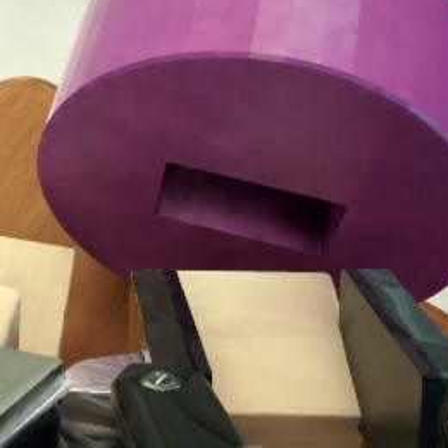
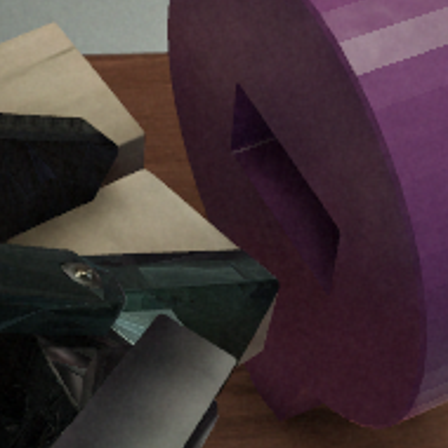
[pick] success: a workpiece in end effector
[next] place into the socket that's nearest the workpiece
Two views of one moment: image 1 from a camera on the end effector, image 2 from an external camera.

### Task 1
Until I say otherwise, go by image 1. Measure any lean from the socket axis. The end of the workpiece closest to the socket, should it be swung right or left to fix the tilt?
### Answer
It should be swung right.
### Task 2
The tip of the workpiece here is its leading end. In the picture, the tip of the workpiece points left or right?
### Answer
left
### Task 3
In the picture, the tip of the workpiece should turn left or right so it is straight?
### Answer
right
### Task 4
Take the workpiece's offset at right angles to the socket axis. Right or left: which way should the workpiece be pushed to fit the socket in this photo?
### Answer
It should be pushed to the left.
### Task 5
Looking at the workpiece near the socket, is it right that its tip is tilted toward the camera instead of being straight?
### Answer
No
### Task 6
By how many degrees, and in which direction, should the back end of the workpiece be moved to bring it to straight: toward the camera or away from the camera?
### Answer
9°, away from the camera
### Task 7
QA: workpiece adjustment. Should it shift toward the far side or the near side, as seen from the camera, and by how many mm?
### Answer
Near side, 8 mm
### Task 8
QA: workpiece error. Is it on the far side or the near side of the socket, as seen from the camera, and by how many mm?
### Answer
Far side, 8 mm
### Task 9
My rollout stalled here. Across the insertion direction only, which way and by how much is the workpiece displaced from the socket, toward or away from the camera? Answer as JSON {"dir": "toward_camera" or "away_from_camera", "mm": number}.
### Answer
{"dir": "away_from_camera", "mm": 8}
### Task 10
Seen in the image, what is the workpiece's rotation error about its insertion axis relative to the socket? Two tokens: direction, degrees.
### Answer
anticlockwise 4
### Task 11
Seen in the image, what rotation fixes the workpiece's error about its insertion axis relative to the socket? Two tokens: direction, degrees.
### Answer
clockwise 4
